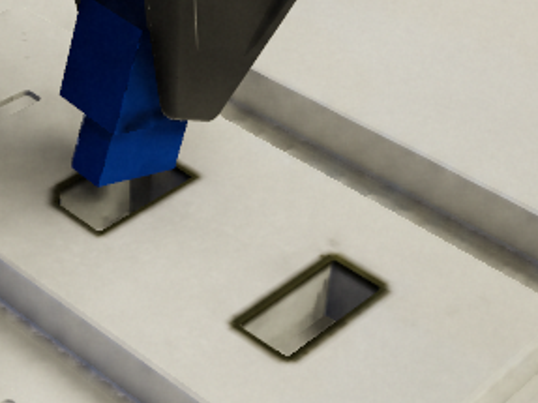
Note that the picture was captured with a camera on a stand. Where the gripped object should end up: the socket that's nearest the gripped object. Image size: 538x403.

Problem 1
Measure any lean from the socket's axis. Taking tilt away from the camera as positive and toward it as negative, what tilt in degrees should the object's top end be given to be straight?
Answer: -8.0°
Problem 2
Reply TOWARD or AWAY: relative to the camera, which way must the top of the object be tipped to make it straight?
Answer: TOWARD
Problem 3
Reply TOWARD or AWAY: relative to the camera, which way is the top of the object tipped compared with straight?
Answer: AWAY
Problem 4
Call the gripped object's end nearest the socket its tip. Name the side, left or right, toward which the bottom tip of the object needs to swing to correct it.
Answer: right
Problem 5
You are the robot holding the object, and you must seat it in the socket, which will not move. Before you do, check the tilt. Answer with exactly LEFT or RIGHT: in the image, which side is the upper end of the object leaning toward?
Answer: RIGHT
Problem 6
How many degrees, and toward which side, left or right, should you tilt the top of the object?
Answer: 13.2 degrees, left
